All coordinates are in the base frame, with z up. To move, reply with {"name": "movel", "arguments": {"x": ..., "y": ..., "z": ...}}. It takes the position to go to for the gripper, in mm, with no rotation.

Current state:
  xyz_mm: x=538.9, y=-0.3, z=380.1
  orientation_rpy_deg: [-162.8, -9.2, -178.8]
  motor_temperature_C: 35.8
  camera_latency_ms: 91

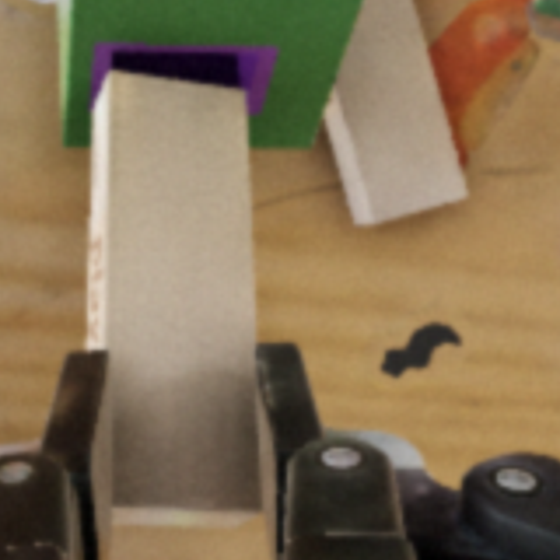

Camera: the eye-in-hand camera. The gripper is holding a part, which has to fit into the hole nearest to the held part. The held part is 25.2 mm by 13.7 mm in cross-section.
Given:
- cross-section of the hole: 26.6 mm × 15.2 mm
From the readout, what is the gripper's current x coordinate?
538.9
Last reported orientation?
[-162.8, -9.2, -178.8]
